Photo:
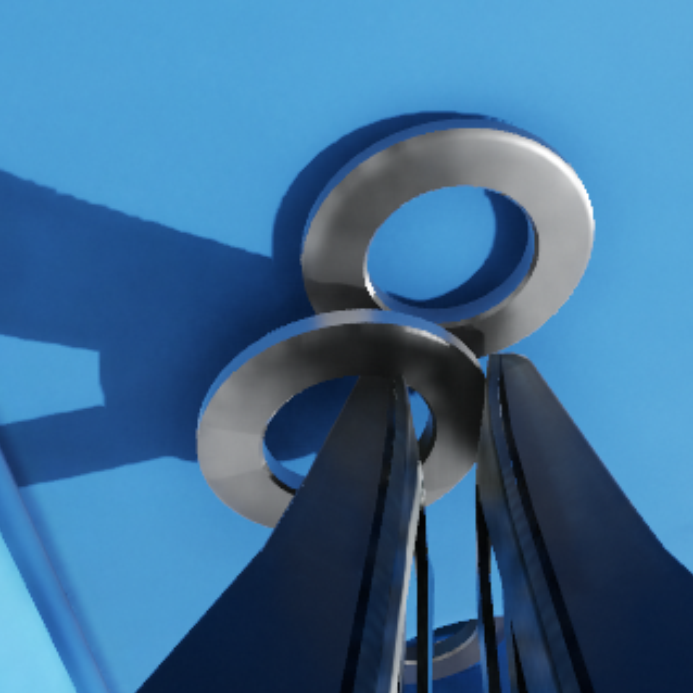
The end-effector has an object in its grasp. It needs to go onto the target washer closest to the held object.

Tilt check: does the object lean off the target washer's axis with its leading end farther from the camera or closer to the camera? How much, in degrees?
0°

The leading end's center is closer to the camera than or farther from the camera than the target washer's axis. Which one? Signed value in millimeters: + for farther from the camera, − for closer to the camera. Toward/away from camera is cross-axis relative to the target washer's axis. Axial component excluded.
14.2

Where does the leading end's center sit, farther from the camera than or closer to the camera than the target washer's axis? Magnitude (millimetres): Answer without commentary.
Farther, 14.2 mm

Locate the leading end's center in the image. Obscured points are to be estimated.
(346, 419)

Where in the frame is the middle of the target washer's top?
(452, 260)

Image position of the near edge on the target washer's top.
(431, 135)

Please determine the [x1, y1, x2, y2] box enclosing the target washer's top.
[303, 131, 596, 371]

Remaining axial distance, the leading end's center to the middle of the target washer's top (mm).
3.6 mm

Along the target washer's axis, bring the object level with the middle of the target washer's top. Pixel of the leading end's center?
(342, 392)

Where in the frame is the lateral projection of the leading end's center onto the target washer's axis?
(460, 284)

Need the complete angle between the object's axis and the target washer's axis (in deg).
0°
